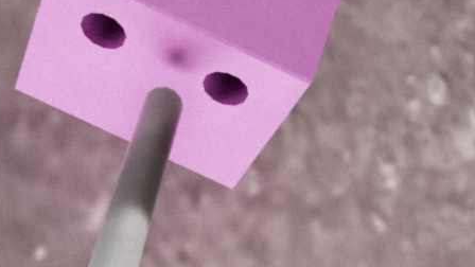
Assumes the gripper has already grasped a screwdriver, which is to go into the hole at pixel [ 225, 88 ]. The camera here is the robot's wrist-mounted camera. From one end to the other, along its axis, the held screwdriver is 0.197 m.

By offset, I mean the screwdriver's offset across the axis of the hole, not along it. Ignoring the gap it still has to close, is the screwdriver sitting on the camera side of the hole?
Yes
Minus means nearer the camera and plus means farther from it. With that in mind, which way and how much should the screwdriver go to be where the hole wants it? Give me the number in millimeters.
+2 mm
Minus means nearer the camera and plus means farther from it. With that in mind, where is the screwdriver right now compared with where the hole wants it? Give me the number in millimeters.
-2 mm
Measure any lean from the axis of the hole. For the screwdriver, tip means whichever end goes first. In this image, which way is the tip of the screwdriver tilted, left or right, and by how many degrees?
Left, 4 degrees
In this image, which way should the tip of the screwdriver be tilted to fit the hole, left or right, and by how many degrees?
Right, 4 degrees
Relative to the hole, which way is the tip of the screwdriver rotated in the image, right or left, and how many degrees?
Left, 4 degrees
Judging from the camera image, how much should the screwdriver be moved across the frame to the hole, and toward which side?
7 mm toward the right
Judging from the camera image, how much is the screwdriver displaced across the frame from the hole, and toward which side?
7 mm toward the left
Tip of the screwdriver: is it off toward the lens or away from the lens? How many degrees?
Away from the lens, 11°
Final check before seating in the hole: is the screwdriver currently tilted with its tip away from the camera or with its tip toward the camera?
It is tilted with its tip 11° away from the camera.
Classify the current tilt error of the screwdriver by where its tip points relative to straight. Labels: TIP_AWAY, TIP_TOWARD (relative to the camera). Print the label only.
TIP_AWAY
